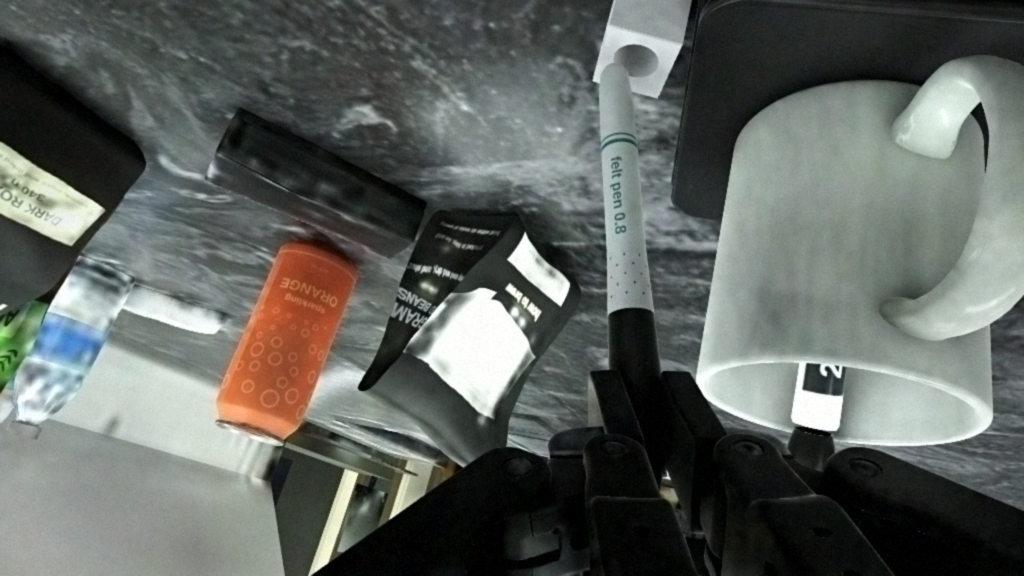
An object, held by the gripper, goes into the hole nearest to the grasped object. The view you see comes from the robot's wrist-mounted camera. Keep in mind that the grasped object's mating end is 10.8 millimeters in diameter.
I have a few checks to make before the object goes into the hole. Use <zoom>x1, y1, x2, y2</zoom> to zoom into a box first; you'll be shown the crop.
<zoom>510, 0, 690, 180</zoom>
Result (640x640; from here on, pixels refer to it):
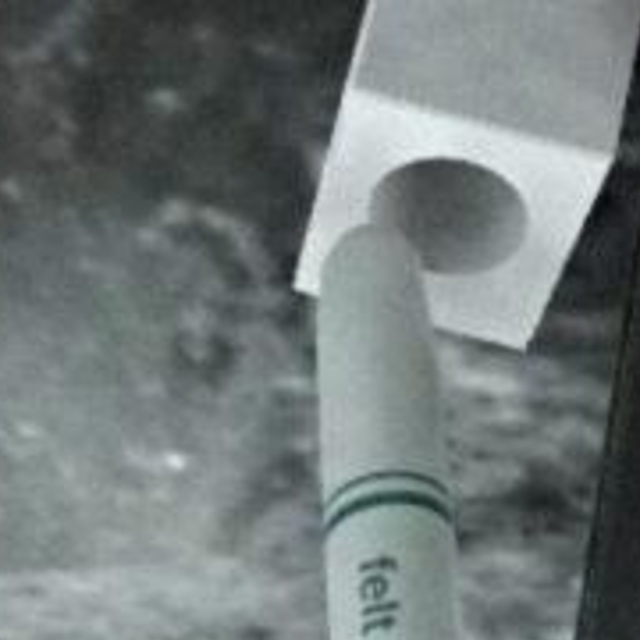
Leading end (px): x=368, y=243
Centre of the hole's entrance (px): x=447, y=218
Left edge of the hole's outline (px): x=368, y=201
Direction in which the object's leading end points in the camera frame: [0.01, -0.91, 0.42]
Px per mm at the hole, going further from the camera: 7.9
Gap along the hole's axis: 5.3 mm
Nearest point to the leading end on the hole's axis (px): x=437, y=262
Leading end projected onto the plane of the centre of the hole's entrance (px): x=379, y=199

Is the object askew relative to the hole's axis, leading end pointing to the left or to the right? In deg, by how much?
Left, 14 degrees

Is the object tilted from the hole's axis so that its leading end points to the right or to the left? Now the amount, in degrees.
Left, 14 degrees

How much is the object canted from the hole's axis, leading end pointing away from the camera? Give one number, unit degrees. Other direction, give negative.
3

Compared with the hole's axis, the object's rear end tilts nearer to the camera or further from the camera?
Nearer

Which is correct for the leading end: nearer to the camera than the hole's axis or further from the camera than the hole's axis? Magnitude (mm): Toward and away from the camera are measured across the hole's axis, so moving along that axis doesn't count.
Nearer, 0.6 mm
